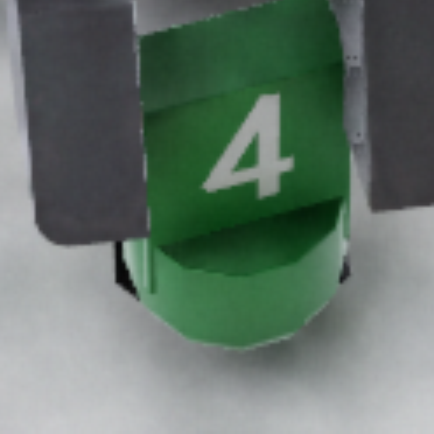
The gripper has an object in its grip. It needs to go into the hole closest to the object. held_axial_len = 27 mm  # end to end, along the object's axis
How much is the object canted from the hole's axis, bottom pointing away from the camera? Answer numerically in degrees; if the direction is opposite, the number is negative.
1

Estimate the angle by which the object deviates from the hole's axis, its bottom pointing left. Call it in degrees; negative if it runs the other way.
-2

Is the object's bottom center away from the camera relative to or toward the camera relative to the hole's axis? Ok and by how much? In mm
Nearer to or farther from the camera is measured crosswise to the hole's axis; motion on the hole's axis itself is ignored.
Toward, 5.2 mm

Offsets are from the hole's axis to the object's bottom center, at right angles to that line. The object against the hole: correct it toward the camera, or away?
away
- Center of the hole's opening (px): [230, 239]
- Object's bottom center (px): [236, 270]
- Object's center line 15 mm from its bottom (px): [234, 151]
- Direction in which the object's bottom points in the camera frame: [-0.04, 0.65, 0.76]
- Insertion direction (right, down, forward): [-0.08, 0.66, 0.75]
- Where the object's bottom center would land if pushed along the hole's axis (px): [234, 296]
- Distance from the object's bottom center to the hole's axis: 5.2 mm
